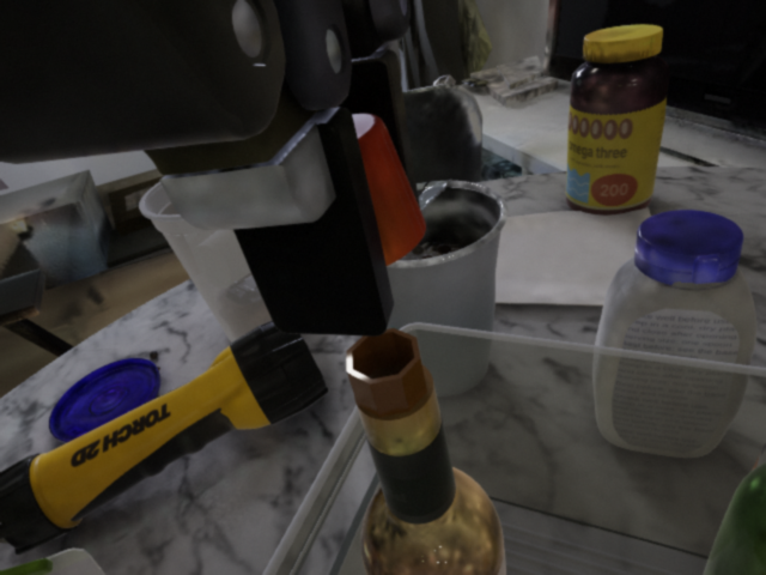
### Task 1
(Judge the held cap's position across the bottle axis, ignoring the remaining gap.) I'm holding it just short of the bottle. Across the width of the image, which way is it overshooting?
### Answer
To the right.
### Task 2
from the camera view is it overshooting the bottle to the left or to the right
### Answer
to the right
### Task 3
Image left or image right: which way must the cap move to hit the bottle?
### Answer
Image left
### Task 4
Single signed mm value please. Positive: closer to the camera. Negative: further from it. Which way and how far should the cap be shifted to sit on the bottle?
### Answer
-5.2
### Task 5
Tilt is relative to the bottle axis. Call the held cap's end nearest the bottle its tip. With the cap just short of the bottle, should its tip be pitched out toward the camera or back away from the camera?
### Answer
Back away from the camera
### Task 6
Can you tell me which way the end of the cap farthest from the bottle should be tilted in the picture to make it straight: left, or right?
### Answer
Right
